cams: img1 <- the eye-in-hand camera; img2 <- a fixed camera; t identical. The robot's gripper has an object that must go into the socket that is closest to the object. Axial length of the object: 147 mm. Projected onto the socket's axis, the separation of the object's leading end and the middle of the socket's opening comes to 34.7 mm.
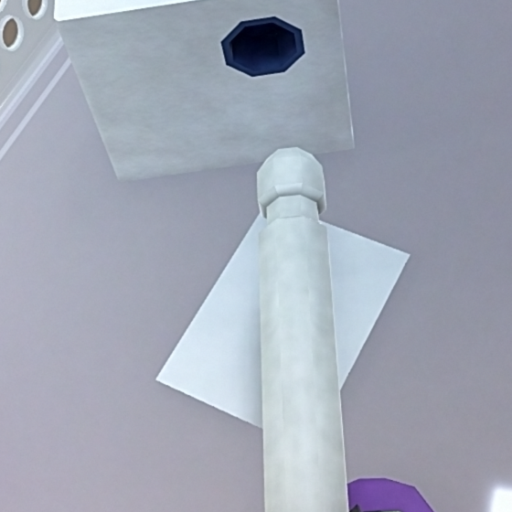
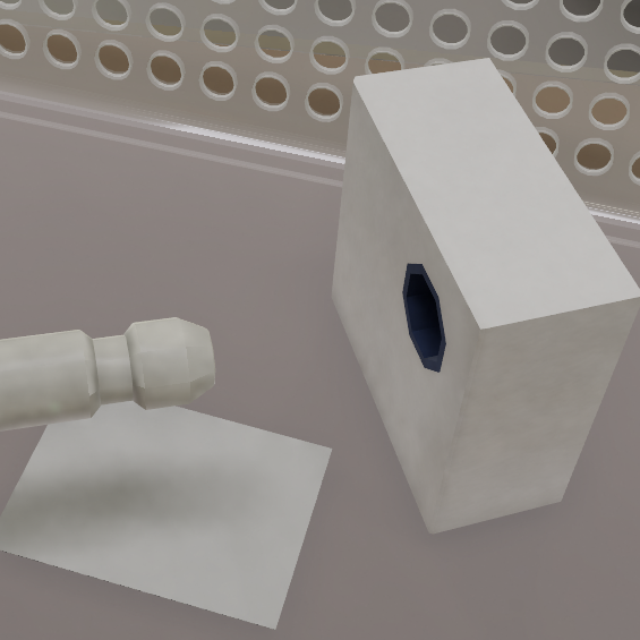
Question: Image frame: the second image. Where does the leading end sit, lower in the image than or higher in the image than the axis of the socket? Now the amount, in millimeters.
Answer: higher, 0.5 mm

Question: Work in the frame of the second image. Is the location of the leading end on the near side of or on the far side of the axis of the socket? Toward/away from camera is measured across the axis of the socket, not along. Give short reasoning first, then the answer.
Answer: The second image: leading end at (210,356), socket at (423,317)
The first image: leading end at (290,161), socket at (263,47)
Let g be the gap along the axis, d the offset away from the second image's camera, and s the offset downward in the second image
s ≈ -0.5 mm
In the second image it looks 31.1 mm out along the axis: 0.95 g + 0.32 d = 31.1
In the first image it looks 2.7 mm across the axis (right is positive): -0.57 d + 0.82 s = 2.7
Solving: g = 34.6 mm, d = -5.5 mm
Answer: near side

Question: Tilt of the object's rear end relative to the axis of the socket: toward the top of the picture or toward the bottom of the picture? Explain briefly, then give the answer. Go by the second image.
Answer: Leading end at (210,356)
20 mm back along its center line: (68,375)
If it were straight, that would be at (69,384)
The difference has a component of 8.8 px toward the top of the picture
At about 7.18 px/mm, that's 8.8 / 7.18 = 1.2 mm
Its rear end leans asin(1.2 / 20) = 3° that way, so its leading end points toward the bottom of the picture
Answer: up
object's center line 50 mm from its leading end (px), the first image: (302,404)
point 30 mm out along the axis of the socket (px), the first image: (275,159)
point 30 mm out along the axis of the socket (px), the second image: (236,354)
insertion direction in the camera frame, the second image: [0.95, -0.18, 0.26]
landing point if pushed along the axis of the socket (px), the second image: (434,311)
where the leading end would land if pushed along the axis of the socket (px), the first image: (274,29)

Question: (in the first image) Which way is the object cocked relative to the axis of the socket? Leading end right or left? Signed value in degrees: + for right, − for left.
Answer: +3
